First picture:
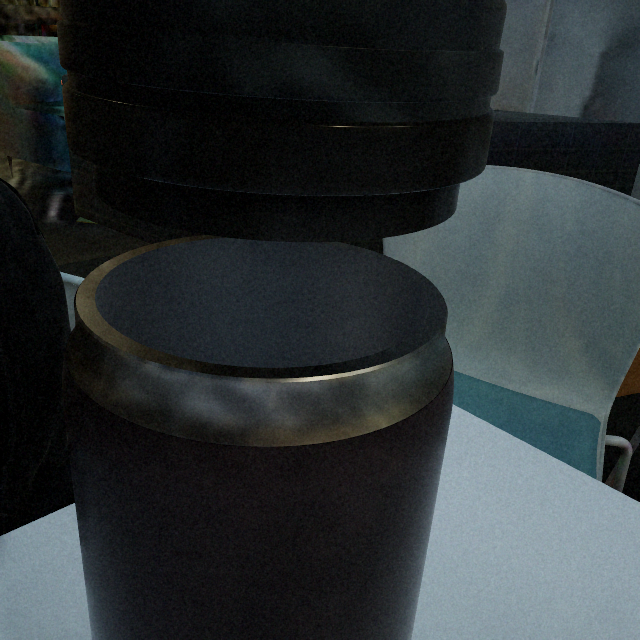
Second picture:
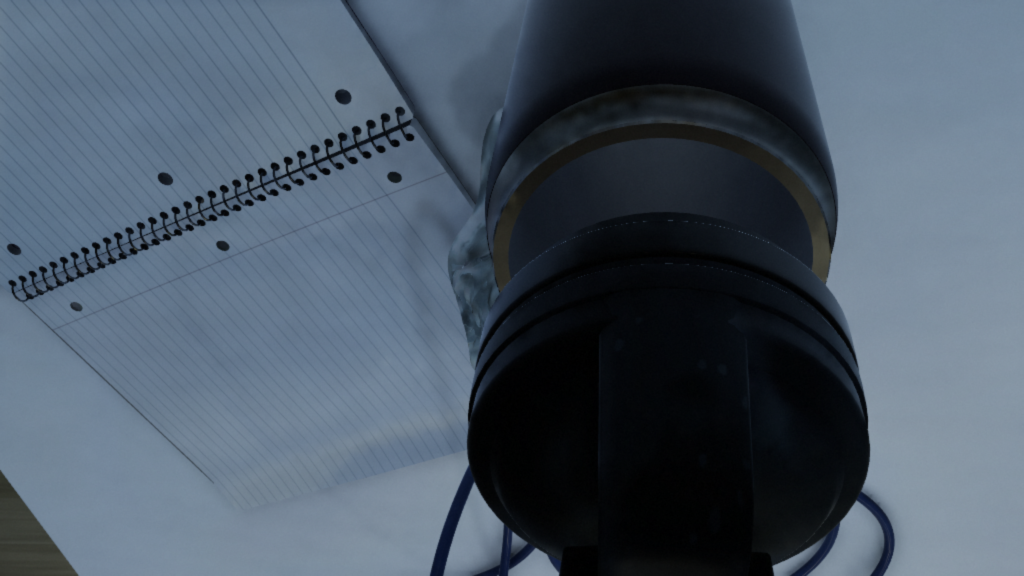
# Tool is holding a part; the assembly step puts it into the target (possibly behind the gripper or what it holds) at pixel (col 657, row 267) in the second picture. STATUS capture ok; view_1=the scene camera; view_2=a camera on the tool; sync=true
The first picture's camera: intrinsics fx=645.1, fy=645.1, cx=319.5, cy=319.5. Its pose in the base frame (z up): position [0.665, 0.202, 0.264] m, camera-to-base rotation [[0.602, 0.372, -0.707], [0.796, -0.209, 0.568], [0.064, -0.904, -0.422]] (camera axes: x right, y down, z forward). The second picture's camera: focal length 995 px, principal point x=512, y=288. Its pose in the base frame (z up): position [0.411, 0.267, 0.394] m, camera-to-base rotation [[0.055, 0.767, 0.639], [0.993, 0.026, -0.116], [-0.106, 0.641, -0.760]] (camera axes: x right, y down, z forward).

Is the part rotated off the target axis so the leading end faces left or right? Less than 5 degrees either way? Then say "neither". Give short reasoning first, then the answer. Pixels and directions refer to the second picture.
Leading end at x=661, y=342
50 mm back along its center line: x=663, y=532
If it were straight, that would be at x=663, y=532
The difference has a component of 0.2 px right
At about 5.64 px/mm, that's 0.2 / 5.64 = 0.0 mm
Its back end leans asin(0.0 / 50) = 0° that way
Final answer: neither
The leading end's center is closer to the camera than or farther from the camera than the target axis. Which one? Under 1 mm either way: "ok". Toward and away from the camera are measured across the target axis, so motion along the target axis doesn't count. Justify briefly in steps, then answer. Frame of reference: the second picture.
The second picture: leading end at x=661, y=342, target at x=657, y=267
The first picture: leading end at x=280, y=187, target at x=266, y=287
Let g be the gap along the axis, d the offset away from the second picture's camera, and s the offset to the right in the second picture
s ≈ 0.6 mm
In the second picture it looks 16.3 mm out along the axis: 0.62 g + 0.78 d = 16.3
In the first picture it looks 20.1 mm out along the axis: 0.92 g - 0.31 d + 0.22 s = 20.1
Solving: g = 22.7 mm, d = 2.9 mm
Final answer: farther
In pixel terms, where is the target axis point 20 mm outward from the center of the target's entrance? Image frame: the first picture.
x=268, y=196
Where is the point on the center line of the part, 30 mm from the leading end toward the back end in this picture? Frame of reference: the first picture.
x=286, y=20
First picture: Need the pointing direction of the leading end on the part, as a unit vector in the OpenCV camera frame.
[-0.06, 0.91, 0.42]
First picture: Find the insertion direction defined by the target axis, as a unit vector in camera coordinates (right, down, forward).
[-0.06, 0.90, 0.42]
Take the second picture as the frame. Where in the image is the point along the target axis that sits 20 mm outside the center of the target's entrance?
x=658, y=324
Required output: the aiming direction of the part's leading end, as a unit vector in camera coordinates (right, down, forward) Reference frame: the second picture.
[0.11, -0.64, 0.76]
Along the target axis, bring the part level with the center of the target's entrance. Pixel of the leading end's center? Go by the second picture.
x=660, y=276
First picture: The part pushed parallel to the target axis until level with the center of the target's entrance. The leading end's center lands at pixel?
x=276, y=291
